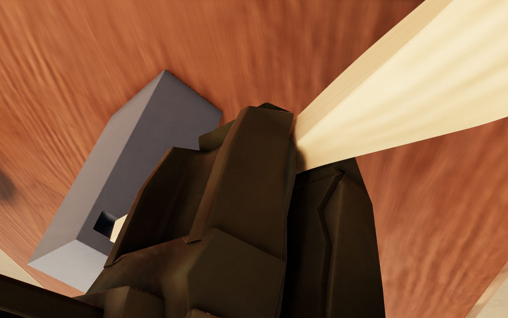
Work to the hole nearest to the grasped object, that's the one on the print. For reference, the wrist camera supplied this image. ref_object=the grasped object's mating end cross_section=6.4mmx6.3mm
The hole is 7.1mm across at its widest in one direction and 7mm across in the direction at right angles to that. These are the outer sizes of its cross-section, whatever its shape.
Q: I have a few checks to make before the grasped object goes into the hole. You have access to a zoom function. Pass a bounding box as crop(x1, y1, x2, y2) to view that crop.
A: crop(20, 160, 170, 310)
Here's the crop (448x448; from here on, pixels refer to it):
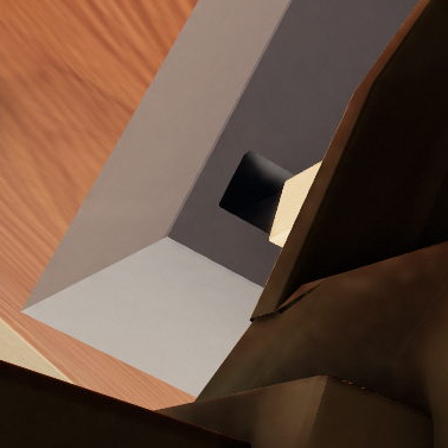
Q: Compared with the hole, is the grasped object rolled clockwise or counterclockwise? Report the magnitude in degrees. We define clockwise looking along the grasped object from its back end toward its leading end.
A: Counterclockwise, 9 deg
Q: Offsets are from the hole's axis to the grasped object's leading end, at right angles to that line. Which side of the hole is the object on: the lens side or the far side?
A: the lens side
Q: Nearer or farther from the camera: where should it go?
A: farther
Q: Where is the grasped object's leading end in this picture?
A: [307, 222]
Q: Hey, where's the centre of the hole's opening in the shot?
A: [261, 192]
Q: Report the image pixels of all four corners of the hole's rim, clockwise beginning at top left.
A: [247, 147], [302, 179], [275, 237], [217, 205]
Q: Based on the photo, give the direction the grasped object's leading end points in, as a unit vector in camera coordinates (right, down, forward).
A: [-0.64, 0.32, 0.70]
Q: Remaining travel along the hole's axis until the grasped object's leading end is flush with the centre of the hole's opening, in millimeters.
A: 26.8 mm
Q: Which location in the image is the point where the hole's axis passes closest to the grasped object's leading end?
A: [378, 133]
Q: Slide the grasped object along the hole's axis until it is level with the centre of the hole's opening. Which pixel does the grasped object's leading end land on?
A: [193, 273]
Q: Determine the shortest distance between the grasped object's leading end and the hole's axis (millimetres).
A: 11.2 mm
